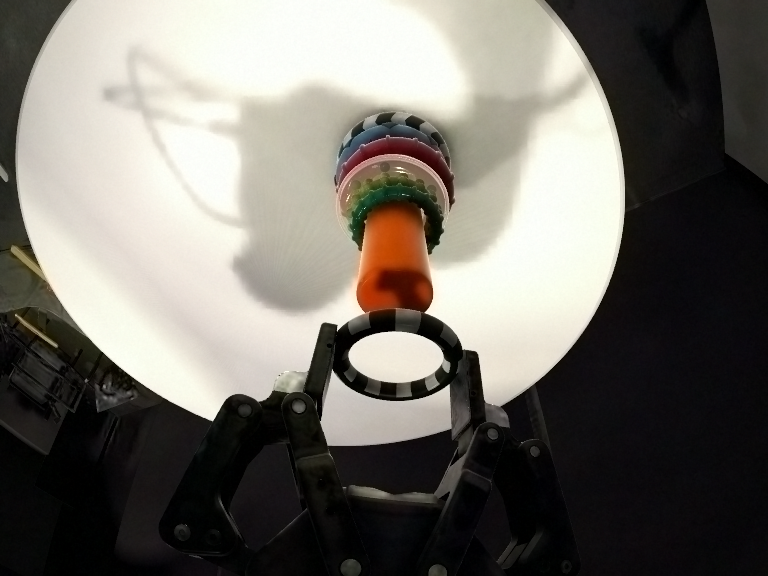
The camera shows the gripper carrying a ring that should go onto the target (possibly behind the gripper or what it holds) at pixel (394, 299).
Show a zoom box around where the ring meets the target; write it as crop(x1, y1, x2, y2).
crop(300, 230, 480, 410)
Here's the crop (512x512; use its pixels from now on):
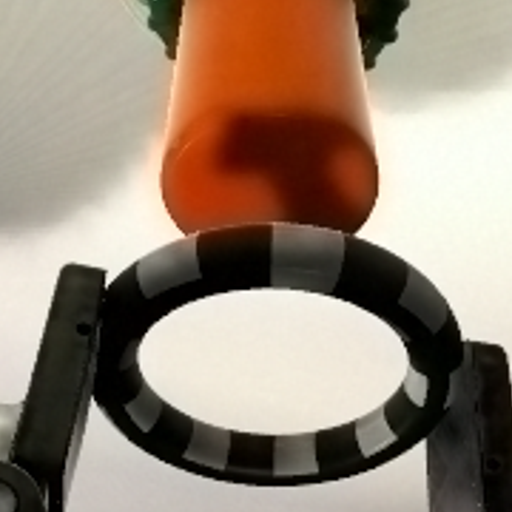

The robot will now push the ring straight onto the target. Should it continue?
Yes. It's lined up and straight, so push it straight on.
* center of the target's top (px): (269, 198)
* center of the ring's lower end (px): (273, 347)
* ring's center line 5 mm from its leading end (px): (272, 371)
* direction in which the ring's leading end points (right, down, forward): [0.04, -0.64, 0.76]
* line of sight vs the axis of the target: 43 degrees
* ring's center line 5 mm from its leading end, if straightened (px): (273, 371)
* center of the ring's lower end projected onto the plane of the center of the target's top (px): (272, 205)
